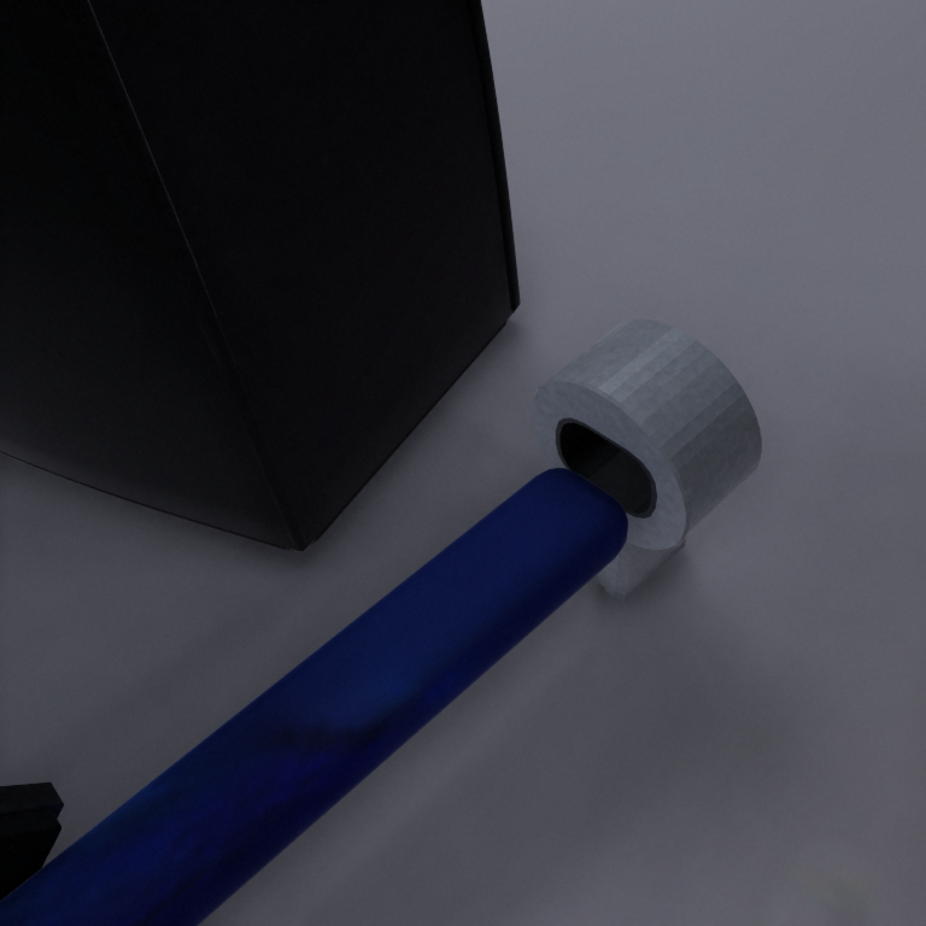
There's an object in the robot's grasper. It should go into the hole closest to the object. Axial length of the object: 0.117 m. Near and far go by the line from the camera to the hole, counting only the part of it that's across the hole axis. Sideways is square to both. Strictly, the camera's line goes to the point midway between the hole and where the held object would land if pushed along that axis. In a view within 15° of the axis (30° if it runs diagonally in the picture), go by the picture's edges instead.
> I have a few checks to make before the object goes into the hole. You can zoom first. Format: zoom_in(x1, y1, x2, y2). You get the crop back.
zoom_in(220, 390, 700, 870)
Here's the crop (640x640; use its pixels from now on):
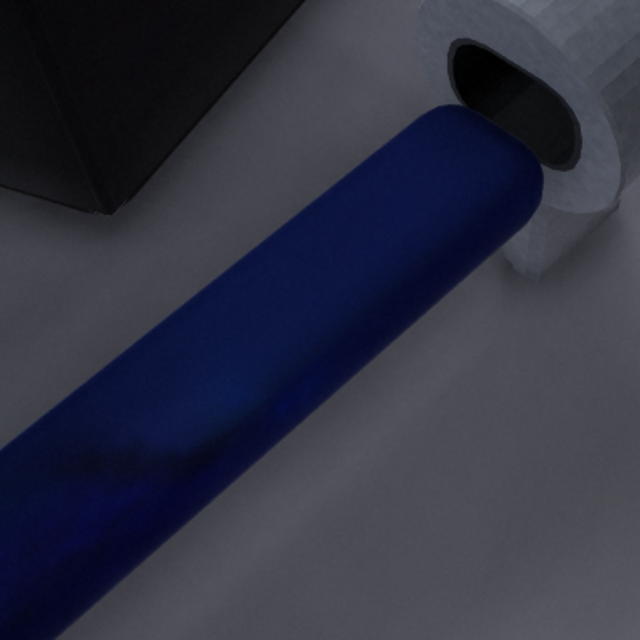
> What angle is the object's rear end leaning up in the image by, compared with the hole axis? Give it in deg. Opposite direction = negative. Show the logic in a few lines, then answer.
Leading end at (504, 143)
50 mm back along its center line: (190, 406)
If it were straight, that would be at (194, 412)
The difference has a component of 6.9 px up in the image
At about 9.26 px/mm, that's 6.9 / 9.26 = 0.7 mm
Its rear end leans asin(0.7 / 50) = 1° that way, so its leading end points down in the image
Answer: 1
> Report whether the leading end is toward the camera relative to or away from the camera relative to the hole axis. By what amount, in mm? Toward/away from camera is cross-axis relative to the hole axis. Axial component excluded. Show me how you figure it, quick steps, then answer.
Leading end at (504, 143), hole at (511, 104)
Gap along the axis ≈ 1.3 mm
Pushed straight in, it lands at (511, 137)
Its miss has a component of 21.4 px away from the camera
Scale that way ≈ 3.82 px/mm
Offset = 21.4 / 3.82 = 5.6 mm
Answer: away, 5.6 mm
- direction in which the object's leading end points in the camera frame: [0.74, -0.56, 0.38]
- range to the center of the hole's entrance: 15.2 cm
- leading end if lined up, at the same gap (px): (504, 110)
